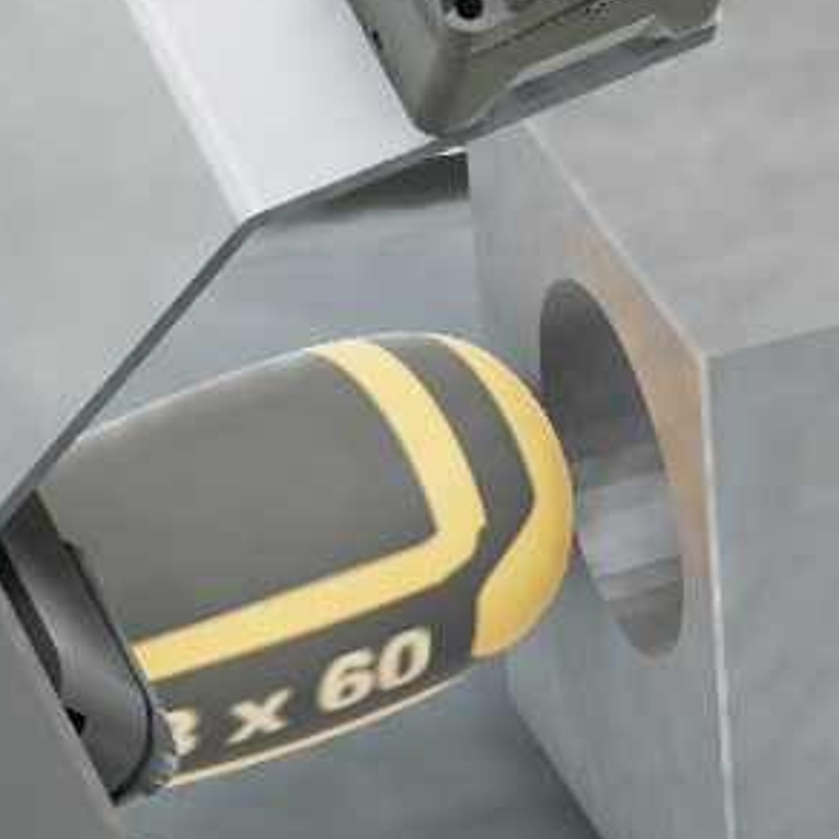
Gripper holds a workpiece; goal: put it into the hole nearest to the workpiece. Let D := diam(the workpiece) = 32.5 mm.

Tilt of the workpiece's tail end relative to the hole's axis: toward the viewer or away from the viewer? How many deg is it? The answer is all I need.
11 degrees toward
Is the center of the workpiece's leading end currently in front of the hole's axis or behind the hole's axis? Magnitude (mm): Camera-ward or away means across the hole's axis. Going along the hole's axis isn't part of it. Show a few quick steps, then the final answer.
Leading end at (538, 456), hole at (610, 469)
Gap along the axis ≈ 1.8 mm
Pushed straight in, it lands at (557, 451)
Its miss has a component of 46.3 px away from the viewer
Scale that way ≈ 3.05 px/mm
Offset = 46.3 / 3.05 = 15.2 mm
Final answer: 15.2 mm behind
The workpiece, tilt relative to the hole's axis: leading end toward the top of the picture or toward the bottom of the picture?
Up
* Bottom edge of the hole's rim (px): (661, 661)
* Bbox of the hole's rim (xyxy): [539, 277, 683, 660]
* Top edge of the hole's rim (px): (558, 277)
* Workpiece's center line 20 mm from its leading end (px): (343, 527)
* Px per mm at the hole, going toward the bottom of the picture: 11.6
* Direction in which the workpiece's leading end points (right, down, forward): [0.84, -0.31, 0.44]
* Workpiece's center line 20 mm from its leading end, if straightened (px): (323, 514)
